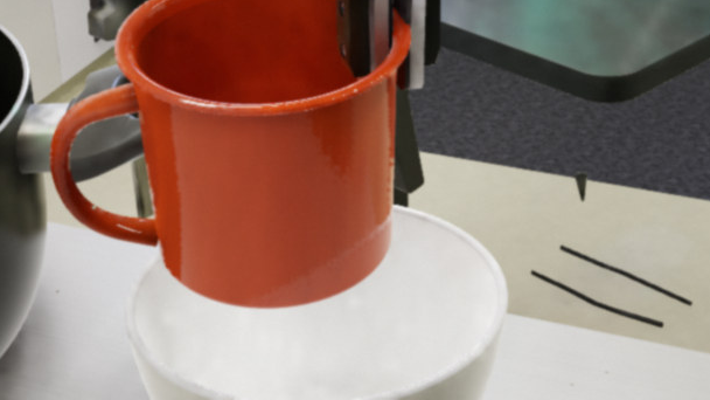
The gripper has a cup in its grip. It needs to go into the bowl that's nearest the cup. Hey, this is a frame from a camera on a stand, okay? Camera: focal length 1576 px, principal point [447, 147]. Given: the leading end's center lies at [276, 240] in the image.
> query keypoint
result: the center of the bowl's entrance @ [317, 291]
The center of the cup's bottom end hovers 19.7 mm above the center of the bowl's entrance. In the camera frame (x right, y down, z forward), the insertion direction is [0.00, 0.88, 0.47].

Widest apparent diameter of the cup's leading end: 229 px
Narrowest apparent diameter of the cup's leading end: 134 px
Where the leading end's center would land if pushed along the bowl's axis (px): [279, 289]
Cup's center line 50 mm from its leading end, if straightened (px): [267, 108]
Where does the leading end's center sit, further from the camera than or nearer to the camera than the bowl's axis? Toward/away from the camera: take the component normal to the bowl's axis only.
Further
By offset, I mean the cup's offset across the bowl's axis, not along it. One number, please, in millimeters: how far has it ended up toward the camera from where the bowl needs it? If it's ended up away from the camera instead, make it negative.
-2.5 mm
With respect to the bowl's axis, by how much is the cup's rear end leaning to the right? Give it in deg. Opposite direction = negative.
0.3
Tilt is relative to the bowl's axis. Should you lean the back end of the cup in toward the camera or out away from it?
away
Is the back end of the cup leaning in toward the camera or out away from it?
toward
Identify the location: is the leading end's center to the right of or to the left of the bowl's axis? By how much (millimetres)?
Left, 13.2 mm
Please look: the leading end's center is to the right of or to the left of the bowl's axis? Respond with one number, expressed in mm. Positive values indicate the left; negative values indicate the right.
13.2
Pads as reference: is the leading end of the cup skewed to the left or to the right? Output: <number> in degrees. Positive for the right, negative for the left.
2.3
